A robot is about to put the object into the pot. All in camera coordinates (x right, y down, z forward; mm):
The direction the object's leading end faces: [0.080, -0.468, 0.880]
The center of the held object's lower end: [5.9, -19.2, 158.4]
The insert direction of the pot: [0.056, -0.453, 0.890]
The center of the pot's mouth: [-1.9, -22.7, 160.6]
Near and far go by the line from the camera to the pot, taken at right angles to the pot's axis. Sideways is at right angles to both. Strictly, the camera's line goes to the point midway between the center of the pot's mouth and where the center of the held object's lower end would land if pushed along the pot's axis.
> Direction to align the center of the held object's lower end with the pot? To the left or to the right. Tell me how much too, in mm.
Left, 8.2 mm
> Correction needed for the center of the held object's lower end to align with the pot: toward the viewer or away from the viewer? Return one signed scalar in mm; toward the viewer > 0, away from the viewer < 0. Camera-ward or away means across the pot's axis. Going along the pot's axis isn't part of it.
1.2
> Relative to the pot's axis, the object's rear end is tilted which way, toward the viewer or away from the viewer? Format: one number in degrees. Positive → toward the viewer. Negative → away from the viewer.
-1
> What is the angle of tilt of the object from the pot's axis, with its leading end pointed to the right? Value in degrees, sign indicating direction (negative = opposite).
1
